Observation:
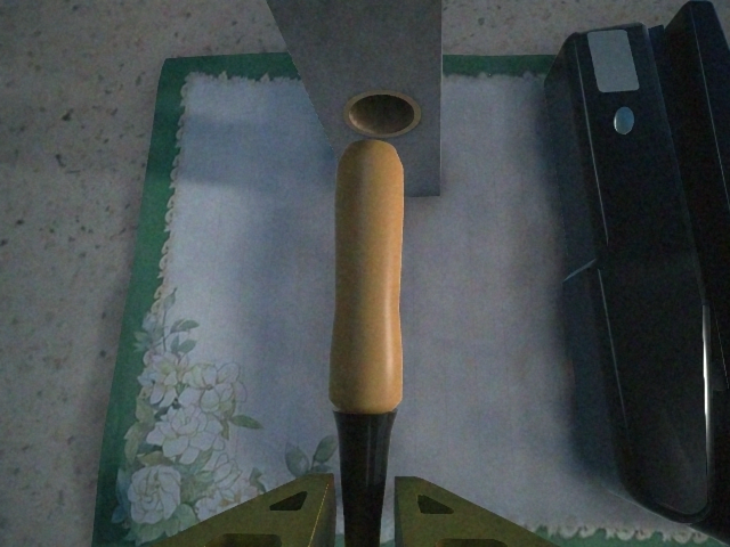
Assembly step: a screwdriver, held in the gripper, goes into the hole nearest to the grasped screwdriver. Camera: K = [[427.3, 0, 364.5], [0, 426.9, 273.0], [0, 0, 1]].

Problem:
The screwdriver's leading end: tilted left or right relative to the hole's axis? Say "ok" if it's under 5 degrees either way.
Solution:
ok

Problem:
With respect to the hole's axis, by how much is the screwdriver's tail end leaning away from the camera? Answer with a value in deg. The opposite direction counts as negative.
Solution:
5.5

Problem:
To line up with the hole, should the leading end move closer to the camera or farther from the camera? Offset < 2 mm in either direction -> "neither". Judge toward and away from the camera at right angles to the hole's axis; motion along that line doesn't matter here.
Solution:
farther

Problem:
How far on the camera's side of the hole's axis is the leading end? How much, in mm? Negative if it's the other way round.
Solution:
6.4

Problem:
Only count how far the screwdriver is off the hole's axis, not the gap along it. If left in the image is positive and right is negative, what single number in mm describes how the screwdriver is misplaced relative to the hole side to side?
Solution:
+2.5 mm

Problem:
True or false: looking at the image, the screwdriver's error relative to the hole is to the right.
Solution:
False

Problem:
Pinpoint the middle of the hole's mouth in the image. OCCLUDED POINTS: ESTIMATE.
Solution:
[381, 115]

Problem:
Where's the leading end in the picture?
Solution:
[370, 147]

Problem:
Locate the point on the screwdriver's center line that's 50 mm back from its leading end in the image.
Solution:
[365, 383]

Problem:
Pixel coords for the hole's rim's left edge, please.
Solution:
[349, 115]

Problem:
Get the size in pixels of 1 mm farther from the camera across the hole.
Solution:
2.5

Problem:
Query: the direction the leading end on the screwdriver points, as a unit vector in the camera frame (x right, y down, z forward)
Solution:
[0.02, -0.99, 0.16]

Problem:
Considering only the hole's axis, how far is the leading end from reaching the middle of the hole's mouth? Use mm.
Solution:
12.3 mm

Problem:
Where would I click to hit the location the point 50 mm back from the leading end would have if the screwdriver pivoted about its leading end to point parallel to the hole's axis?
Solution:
[362, 384]

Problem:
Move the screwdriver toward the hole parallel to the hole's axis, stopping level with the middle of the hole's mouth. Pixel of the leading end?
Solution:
[371, 98]
